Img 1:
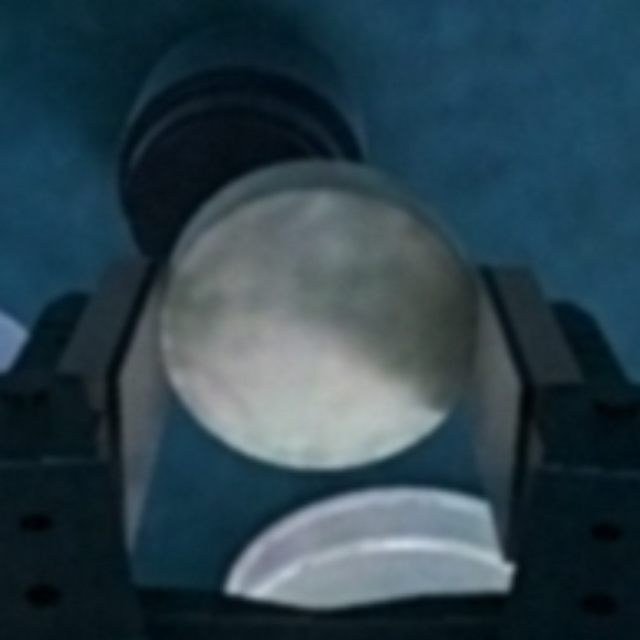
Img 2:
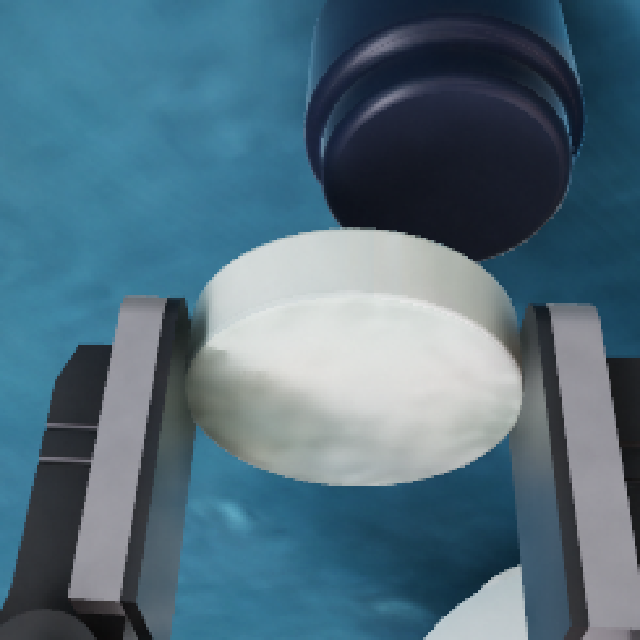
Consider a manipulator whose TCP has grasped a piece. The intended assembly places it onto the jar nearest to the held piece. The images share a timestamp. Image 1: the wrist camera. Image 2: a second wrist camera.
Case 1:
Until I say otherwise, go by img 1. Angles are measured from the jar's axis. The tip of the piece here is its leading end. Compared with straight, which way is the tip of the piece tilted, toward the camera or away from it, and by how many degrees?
Away from the camera, 4°
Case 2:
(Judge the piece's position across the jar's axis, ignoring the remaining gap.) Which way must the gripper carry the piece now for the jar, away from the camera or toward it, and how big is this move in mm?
Away from the camera, 3 mm.
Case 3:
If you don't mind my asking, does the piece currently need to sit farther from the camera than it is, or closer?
farther
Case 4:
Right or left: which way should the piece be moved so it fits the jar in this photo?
left
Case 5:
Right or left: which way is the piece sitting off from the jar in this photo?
right
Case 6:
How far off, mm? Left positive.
-12 mm
